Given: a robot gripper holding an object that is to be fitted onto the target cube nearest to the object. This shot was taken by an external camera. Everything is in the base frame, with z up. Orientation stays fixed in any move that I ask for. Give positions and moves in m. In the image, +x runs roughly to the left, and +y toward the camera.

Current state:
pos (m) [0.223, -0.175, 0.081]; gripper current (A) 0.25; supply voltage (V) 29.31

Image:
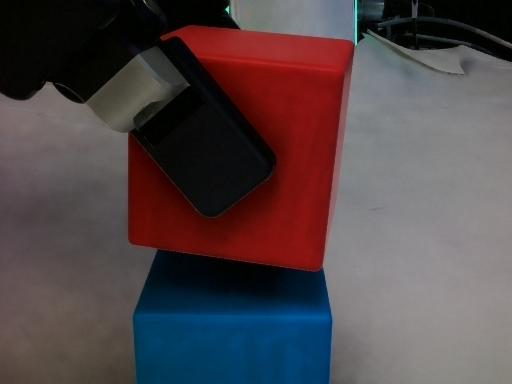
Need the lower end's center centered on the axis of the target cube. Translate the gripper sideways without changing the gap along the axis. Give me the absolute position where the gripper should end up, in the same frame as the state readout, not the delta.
[0.225, -0.172, 0.081]
